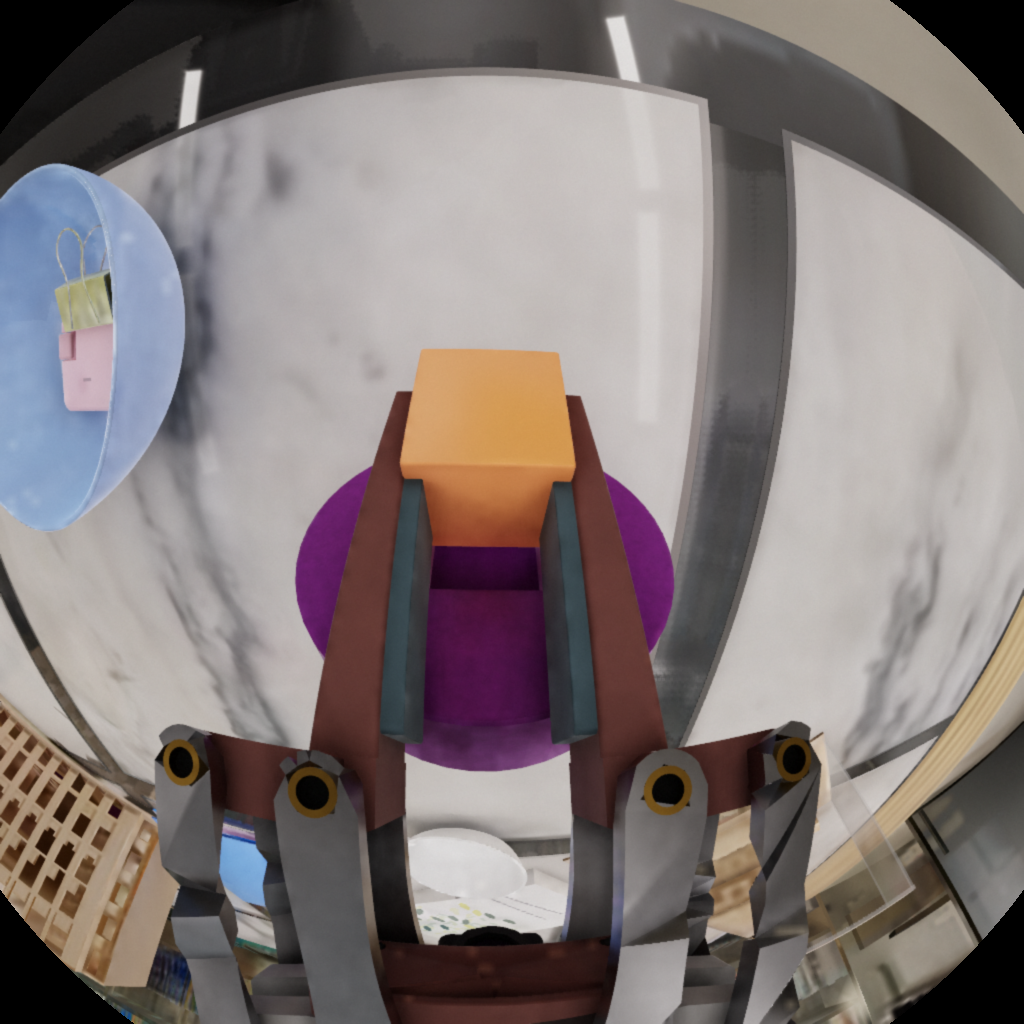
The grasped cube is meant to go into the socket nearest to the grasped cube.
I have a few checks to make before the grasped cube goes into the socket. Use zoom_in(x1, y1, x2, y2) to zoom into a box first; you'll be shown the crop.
zoom_in(270, 320, 680, 730)
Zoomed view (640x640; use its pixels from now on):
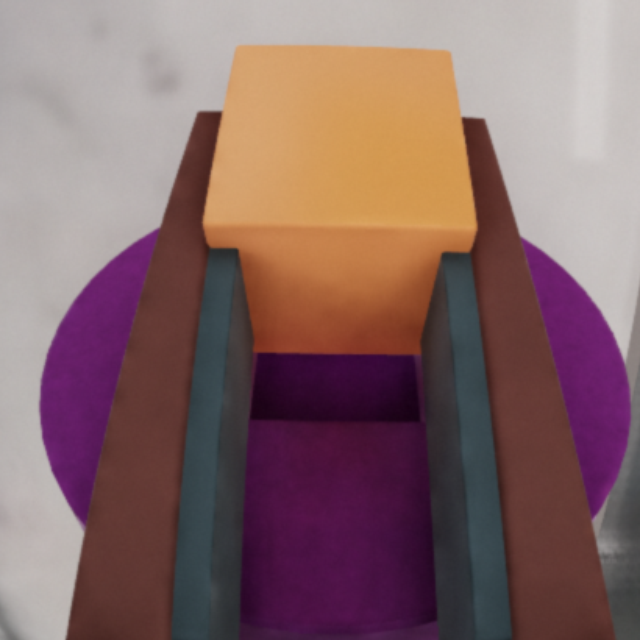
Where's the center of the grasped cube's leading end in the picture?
(337, 263)
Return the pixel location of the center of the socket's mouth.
(335, 342)
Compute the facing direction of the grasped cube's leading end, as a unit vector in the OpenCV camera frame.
[-0.06, 0.54, 0.84]
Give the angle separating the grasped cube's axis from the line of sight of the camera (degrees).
35.5°
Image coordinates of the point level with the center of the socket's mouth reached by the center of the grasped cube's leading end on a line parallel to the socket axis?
(336, 342)
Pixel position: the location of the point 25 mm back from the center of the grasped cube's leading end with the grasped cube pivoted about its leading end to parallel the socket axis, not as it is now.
(341, 102)
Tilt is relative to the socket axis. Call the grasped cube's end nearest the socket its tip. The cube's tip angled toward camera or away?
away
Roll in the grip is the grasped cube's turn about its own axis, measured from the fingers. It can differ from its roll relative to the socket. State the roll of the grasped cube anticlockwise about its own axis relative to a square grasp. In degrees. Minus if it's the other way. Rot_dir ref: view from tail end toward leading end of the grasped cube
-0.3
